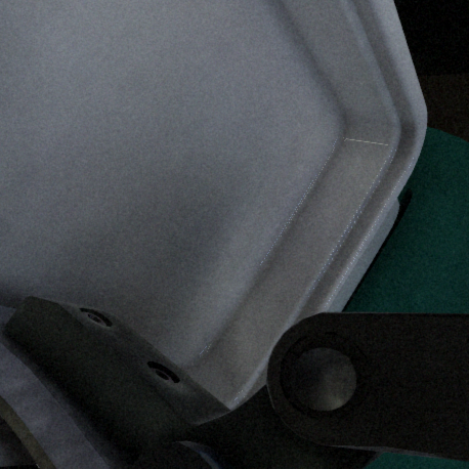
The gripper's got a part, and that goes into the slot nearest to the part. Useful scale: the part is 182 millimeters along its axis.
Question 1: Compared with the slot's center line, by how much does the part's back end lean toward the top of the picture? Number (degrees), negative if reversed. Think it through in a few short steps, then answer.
Leading end at (349, 294)
50 mm back along its center line: (284, 245)
If it were straight, that would be at (283, 243)
The difference has a component of 2.4 px toward the bottom of the picture
At about 4.48 px/mm, that's 2.4 / 4.48 = 0.5 mm
Its back end leans asin(0.5 / 50) = 1° that way, so its leading end points toward the top of the picture
Final answer: -1
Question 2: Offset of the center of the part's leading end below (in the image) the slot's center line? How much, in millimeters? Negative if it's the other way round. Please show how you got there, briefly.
Leading end at (349, 294), slot at (349, 293)
Gap along the axis ≈ 12.5 mm
Pushed straight in, it lands at (360, 302)
Its miss has a component of 10.6 px toward the bottom of the picture
Scale that way ≈ 3.16 px/mm
Offset = 10.6 / 3.16 = 3.4 mm
Final answer: 3.4
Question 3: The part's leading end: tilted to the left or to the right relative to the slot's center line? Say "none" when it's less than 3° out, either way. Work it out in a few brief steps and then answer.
Leading end at (349, 294)
50 mm back along its center line: (284, 245)
If it were straight, that would be at (283, 243)
The difference has a component of 1.0 px to the right
At about 4.4 px/mm, that's 1.0 / 4.4 = 0.2 mm
Its back end leans asin(0.2 / 50) = 0° that way
Final answer: none
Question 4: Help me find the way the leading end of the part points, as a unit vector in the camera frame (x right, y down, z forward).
[0.39, 0.32, 0.87]
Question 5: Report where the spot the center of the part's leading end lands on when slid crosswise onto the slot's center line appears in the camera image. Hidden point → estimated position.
(337, 284)
